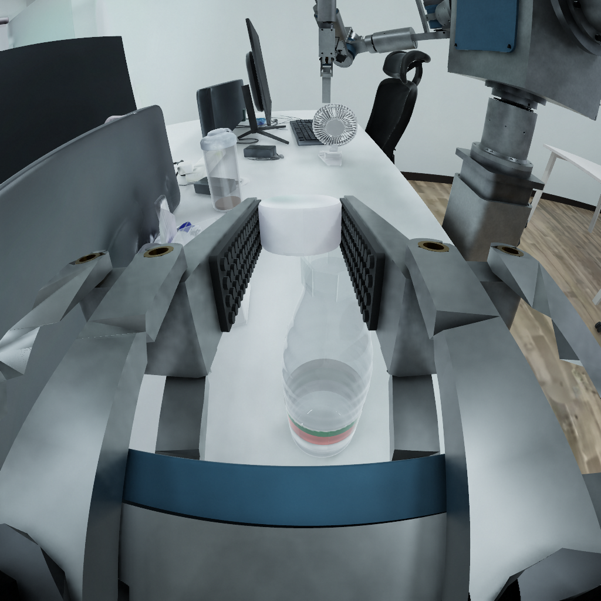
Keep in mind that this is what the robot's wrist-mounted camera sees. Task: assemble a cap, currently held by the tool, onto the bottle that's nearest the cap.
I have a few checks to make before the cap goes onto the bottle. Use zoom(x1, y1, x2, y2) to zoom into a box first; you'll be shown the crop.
zoom(200, 170, 410, 380)
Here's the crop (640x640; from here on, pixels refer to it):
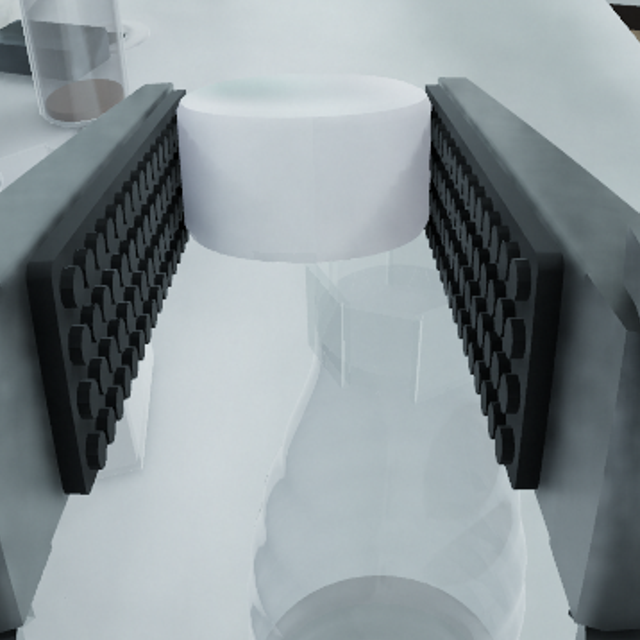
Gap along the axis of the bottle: 6 mm
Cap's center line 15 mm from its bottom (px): x=304, y=119
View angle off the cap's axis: 72 deg
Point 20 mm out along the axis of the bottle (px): x=409, y=132
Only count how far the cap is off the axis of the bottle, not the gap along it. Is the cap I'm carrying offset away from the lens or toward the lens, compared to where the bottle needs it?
It's offset toward the lens.
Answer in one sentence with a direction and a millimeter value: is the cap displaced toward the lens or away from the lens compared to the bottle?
It is displaced 1 mm toward the lens.
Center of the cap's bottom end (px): x=306, y=226
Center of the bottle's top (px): x=403, y=257
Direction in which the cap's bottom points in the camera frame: [0.02, 0.88, 0.48]
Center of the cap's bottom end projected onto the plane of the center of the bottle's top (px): x=307, y=260
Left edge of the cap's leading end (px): x=188, y=228
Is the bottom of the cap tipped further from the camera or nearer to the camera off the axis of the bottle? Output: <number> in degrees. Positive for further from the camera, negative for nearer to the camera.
-16
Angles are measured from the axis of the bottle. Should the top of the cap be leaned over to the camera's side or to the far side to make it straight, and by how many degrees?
To the camera's side, 16 degrees.
